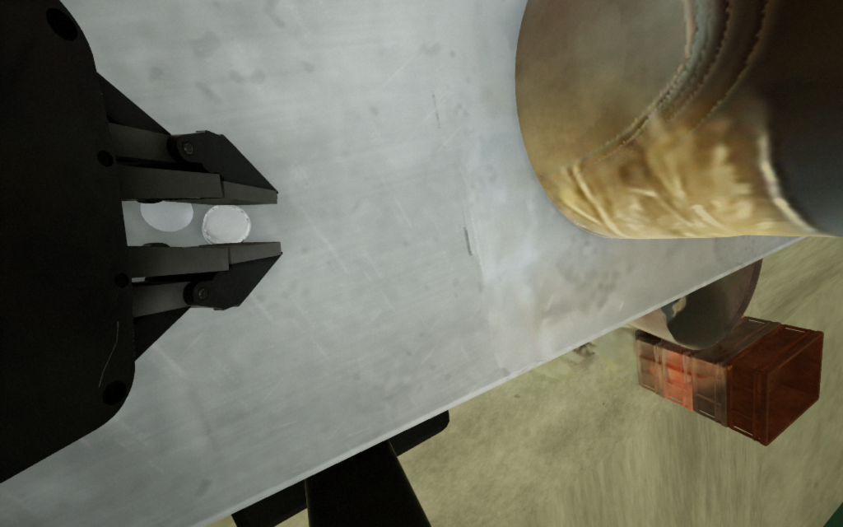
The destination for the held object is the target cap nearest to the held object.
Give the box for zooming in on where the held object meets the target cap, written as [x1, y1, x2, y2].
[180, 190, 280, 290]
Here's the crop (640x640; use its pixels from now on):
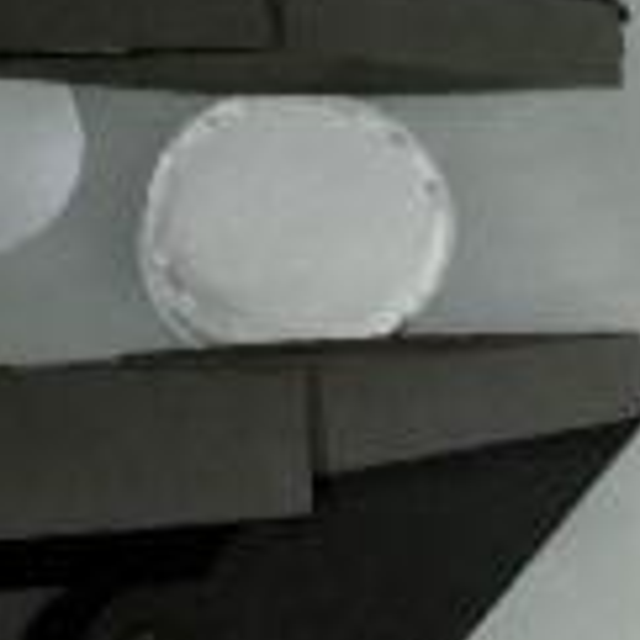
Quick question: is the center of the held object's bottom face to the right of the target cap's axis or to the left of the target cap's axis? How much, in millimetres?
2.3 mm right
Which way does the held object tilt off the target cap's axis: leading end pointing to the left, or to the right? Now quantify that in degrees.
Hard to tell from this view: somewhere between 27 degrees left and 2 degrees right. I'd look again from closer, or from another side.
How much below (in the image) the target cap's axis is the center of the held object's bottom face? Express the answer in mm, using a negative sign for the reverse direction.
-2.7
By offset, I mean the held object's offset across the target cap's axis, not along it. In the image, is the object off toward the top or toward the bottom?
Top
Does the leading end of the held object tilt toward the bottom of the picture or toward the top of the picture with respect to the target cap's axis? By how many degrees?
Can't tell exactly from this view: probably between 6 degrees up and 27 degrees down. I'd look again from closer, or from another side.
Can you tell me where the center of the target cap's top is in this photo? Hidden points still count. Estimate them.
(285, 253)
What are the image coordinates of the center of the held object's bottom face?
(306, 220)
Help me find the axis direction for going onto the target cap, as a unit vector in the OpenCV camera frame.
[-0.39, -0.13, 0.91]
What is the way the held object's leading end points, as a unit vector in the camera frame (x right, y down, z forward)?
[-0.45, -0.14, 0.88]
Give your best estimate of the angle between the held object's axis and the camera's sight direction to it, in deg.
4
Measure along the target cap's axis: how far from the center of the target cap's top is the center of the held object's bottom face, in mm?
Can't tell exactly when looking along the axis: roughly 0 to 10 mm. A side view would help.
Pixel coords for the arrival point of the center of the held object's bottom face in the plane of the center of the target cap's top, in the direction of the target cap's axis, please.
(317, 218)
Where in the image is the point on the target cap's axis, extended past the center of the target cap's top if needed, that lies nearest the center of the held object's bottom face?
(273, 257)
